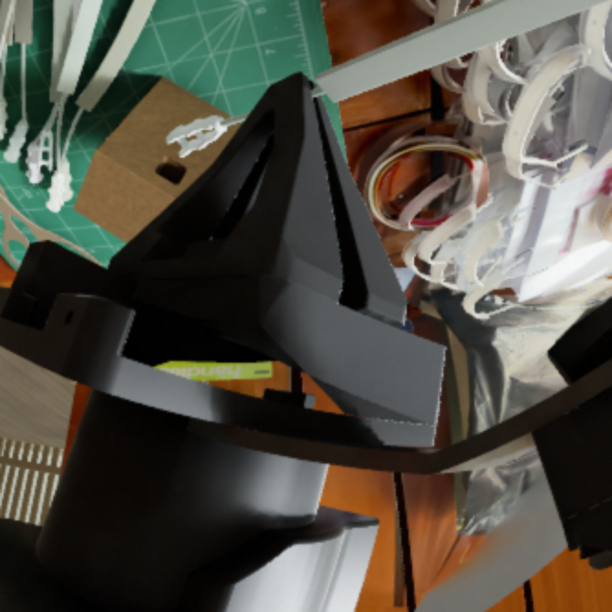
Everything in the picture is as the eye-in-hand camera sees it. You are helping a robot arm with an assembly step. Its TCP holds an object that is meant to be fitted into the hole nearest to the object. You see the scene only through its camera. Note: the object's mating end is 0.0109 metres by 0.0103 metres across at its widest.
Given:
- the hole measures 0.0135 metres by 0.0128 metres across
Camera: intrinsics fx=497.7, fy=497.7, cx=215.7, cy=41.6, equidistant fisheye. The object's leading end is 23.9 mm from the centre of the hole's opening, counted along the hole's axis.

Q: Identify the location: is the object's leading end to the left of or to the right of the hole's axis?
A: left
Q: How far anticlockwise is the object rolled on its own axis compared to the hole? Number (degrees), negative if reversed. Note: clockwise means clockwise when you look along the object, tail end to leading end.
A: -4
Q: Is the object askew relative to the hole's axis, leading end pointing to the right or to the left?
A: left
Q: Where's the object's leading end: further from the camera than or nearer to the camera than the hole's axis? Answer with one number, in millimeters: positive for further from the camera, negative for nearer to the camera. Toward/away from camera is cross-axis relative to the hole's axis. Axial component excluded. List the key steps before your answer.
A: Leading end at (176, 143), hole at (171, 170)
Gap along the axis ≈ 23.9 mm
Pushed straight in, it lands at (157, 178)
Its miss has a component of 13.5 px nearer to the camera
Scale that way ≈ 1.56 px/mm
Offset = 13.5 / 1.56 = 8.7 mm
Final answer: -8.7
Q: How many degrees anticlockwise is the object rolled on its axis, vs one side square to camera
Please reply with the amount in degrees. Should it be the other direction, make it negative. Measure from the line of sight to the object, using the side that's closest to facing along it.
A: 24
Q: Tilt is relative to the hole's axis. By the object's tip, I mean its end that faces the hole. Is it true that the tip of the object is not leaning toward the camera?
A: Yes
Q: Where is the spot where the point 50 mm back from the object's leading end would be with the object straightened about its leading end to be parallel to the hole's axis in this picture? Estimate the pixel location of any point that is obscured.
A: (227, 49)
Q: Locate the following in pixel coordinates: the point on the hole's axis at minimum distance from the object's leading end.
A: (190, 135)
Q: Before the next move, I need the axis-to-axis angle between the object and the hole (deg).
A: 30°
